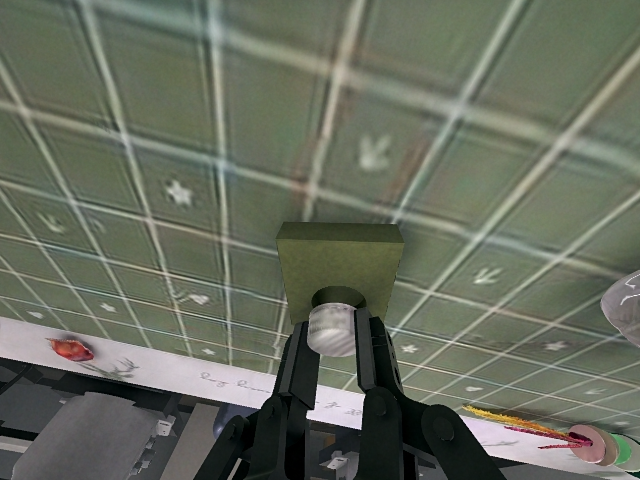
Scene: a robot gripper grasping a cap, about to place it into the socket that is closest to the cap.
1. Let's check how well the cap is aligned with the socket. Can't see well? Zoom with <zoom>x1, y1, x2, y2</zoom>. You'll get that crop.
<zoom>270, 250, 400, 380</zoom>
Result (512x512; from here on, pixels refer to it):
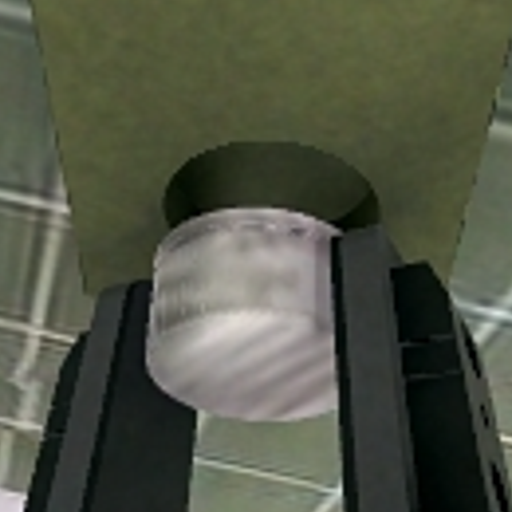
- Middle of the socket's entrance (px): (270,214)
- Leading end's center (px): (257,267)
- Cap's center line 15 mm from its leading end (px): (257,367)
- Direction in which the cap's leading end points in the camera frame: [0.06, -0.62, 0.78]
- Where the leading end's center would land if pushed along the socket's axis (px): (259,213)
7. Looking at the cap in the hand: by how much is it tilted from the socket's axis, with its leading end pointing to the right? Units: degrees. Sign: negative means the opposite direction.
-2
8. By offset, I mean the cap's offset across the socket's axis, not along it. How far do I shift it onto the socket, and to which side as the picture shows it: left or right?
1.6 mm to the right
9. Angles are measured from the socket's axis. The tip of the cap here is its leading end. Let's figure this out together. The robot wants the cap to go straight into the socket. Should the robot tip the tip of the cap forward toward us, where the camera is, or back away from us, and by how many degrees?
Back away from us, 3 degrees.
